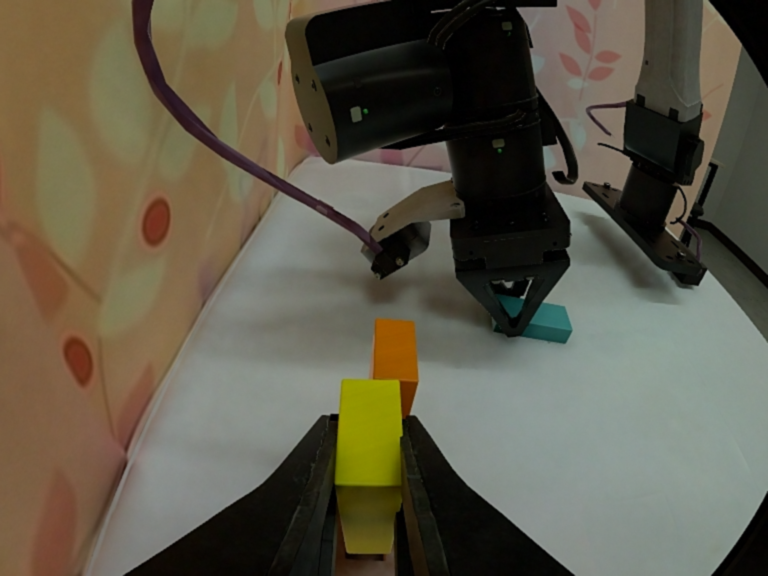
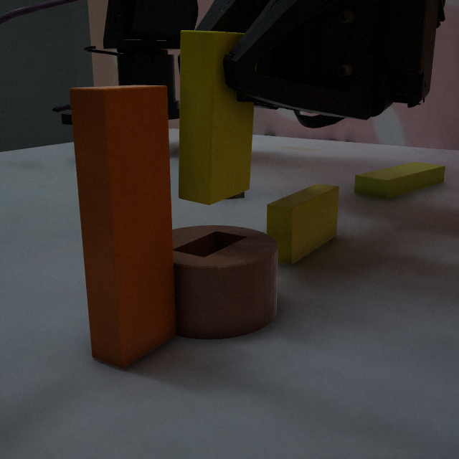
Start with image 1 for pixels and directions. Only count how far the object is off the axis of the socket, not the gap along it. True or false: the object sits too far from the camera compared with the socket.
False
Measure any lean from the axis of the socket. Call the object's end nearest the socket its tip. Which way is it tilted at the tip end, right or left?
right
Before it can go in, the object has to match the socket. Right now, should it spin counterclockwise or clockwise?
clockwise
